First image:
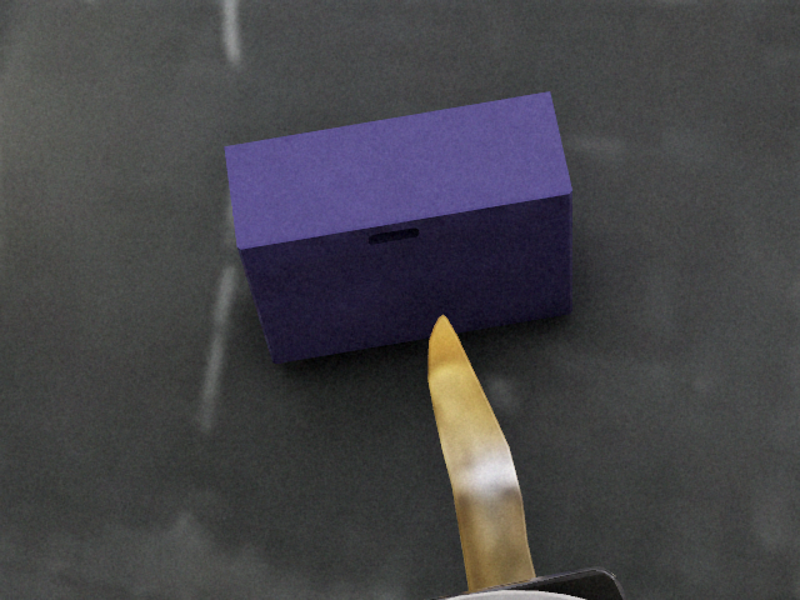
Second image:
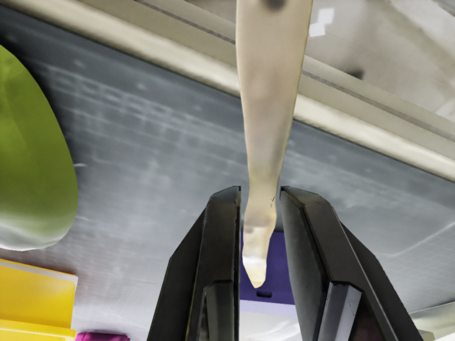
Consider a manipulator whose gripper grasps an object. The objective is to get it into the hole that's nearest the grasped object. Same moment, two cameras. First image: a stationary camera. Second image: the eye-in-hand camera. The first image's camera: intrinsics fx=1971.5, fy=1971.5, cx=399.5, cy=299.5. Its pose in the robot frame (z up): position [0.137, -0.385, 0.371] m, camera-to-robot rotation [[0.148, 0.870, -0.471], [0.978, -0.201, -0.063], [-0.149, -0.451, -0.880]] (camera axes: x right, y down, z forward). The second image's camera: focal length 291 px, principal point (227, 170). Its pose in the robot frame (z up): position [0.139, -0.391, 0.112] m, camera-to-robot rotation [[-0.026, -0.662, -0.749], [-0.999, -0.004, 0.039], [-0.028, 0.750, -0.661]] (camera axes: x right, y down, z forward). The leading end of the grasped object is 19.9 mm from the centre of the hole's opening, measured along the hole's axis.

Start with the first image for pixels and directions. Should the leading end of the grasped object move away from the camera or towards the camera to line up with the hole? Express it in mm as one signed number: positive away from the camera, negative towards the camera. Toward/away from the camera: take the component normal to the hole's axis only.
3.4
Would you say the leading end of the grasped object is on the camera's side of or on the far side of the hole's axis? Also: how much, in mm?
3.4 mm to the camera's side
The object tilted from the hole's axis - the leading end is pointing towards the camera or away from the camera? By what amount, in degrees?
1° towards
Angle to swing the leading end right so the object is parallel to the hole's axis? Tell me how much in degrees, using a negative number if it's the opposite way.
1
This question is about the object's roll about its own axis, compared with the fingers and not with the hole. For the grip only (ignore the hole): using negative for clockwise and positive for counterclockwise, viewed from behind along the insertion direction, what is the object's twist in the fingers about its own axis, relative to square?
-7°
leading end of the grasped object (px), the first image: (440, 314)
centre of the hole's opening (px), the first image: (393, 235)
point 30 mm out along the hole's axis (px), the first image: (417, 377)
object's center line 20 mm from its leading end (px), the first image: (460, 413)
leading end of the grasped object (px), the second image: (255, 287)
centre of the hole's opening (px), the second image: (264, 294)
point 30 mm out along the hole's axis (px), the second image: (268, 275)
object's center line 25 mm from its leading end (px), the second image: (257, 268)
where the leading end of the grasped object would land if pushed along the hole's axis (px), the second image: (254, 299)
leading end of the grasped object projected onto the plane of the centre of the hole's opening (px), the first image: (423, 221)
